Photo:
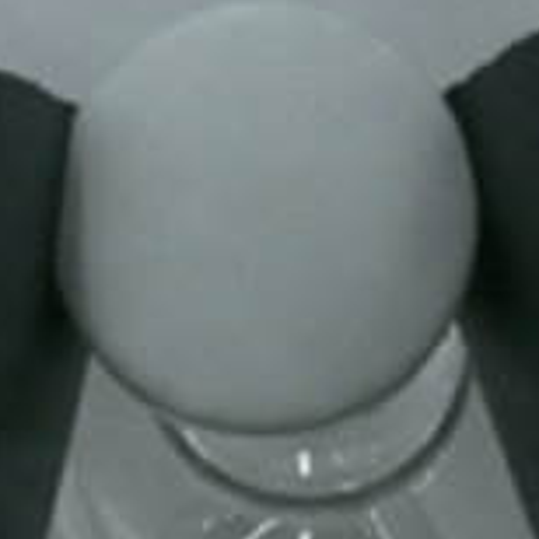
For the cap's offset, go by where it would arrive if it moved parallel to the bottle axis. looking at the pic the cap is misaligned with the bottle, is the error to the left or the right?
to the left
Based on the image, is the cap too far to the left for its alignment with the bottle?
Yes
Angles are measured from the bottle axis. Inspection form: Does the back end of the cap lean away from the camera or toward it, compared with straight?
The back end leans 12° toward the camera.
